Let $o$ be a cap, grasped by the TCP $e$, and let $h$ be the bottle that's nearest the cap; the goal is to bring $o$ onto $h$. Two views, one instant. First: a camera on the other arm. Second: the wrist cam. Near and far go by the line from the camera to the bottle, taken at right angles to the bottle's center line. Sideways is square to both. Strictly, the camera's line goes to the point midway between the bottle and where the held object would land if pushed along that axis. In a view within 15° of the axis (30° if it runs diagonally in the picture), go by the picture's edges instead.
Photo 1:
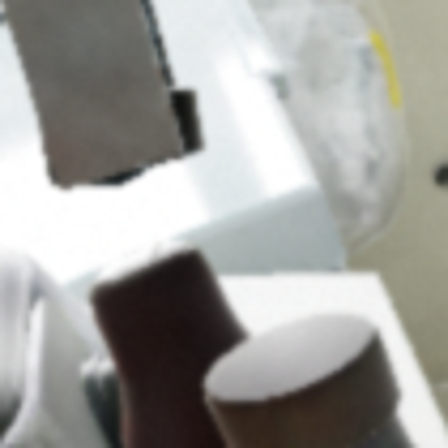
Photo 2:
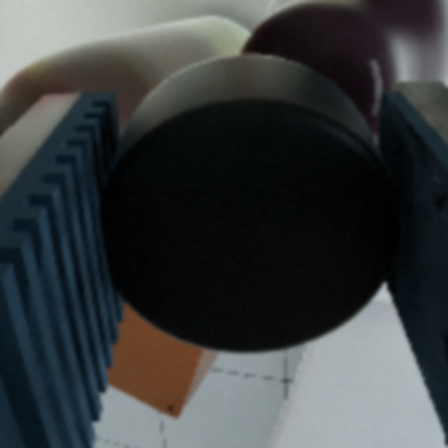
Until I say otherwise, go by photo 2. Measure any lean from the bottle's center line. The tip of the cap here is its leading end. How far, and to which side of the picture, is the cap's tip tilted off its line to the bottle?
19° to the left

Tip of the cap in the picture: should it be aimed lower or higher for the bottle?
lower

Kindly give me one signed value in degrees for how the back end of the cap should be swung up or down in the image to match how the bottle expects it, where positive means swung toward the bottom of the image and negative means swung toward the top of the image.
-10°

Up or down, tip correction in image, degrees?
Down 10°

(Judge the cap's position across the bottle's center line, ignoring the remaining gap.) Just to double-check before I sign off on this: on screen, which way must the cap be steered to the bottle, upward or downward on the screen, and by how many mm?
Upward, 6 mm

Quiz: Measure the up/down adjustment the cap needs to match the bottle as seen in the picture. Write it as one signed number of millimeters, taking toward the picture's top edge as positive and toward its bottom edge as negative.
+6 mm

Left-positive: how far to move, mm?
-2 mm
